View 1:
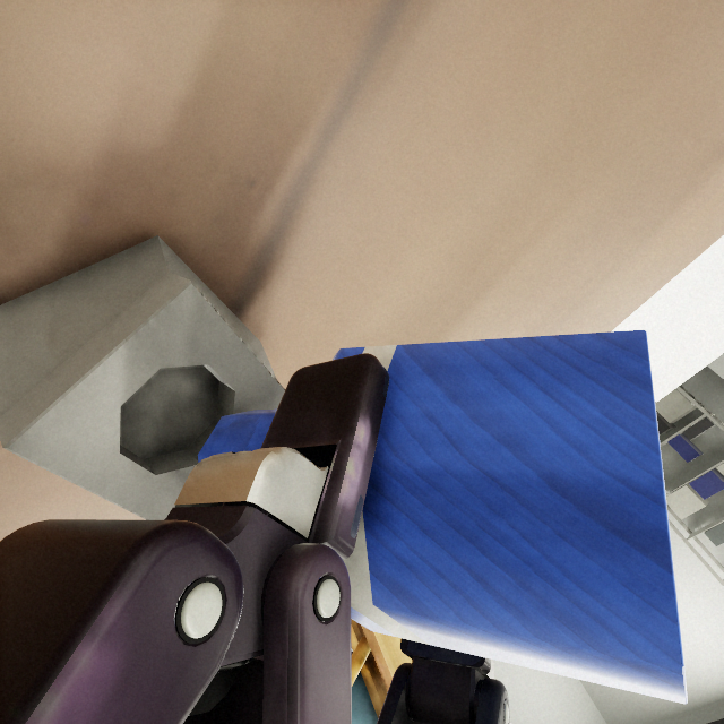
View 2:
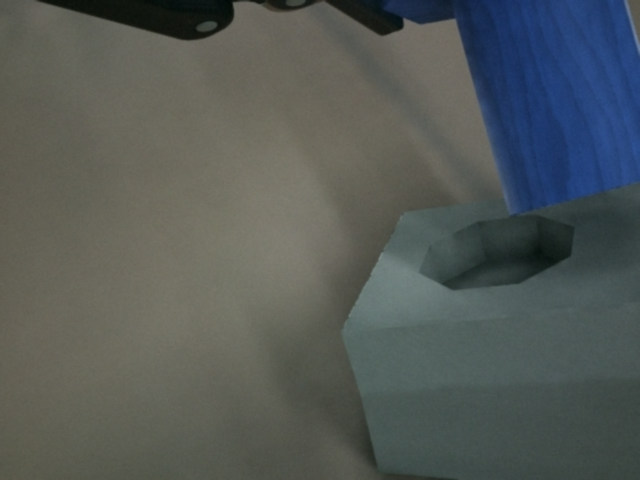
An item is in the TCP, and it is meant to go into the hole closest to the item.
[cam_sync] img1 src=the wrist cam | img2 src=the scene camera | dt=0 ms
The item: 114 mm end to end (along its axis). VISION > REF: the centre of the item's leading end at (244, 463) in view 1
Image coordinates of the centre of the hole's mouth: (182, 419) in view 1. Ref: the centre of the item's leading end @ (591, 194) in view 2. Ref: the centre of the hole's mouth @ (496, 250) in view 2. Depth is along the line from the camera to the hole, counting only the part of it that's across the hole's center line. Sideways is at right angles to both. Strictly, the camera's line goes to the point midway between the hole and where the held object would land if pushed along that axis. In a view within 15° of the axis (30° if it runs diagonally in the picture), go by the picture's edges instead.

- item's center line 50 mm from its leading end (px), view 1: (369, 472)
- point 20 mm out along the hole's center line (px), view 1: (212, 446)
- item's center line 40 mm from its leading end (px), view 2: (543, 19)
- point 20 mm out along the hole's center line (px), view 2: (478, 171)
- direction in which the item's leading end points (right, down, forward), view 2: [0.26, 0.97, -0.03]
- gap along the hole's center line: 10 mm
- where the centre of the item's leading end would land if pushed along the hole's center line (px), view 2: (599, 234)
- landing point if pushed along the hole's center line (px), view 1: (229, 450)

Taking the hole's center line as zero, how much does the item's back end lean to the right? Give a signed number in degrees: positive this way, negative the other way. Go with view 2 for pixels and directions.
-3.7

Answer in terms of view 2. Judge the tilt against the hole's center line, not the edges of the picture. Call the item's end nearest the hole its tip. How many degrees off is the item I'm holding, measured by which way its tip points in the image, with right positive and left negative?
3.7°

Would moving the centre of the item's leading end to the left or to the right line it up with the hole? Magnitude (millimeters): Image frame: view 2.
left, 23 mm

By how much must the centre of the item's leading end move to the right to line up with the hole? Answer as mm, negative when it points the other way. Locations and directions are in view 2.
-23

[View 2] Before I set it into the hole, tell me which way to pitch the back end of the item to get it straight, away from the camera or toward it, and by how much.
Toward the camera by 23.5°

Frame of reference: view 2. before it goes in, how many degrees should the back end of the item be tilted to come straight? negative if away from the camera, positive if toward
+23.5°

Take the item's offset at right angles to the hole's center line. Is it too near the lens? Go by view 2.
Yes

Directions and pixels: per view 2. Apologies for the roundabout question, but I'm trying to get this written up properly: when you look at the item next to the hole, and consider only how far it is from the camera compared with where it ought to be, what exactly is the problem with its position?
It's too close to the camera
